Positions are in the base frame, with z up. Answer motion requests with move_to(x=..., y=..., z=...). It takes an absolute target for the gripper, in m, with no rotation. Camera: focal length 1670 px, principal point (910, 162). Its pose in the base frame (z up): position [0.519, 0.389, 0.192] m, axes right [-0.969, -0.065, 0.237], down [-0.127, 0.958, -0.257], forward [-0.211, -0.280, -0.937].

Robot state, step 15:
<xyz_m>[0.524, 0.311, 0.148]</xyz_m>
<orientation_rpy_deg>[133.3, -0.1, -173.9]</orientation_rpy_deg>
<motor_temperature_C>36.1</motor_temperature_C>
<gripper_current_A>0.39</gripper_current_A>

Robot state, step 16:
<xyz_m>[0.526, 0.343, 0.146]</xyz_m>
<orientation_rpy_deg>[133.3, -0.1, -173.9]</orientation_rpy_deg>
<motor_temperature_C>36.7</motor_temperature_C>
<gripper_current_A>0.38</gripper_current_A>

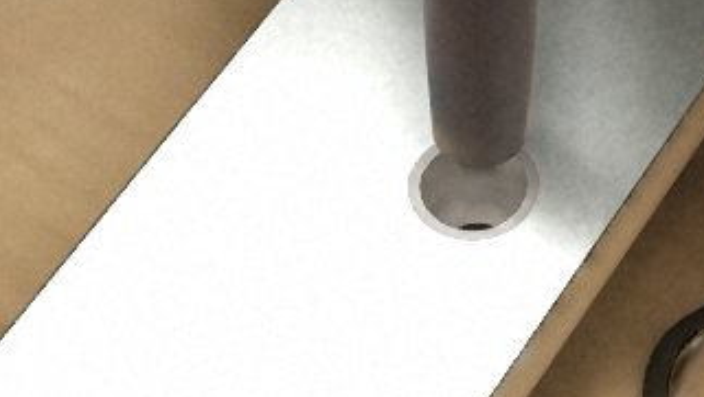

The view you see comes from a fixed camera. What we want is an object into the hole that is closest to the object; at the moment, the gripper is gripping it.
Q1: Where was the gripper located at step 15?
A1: [0.524, 0.311, 0.148]
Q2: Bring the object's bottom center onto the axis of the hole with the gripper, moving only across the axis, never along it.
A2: move_to(x=0.526, y=0.347, z=0.146)
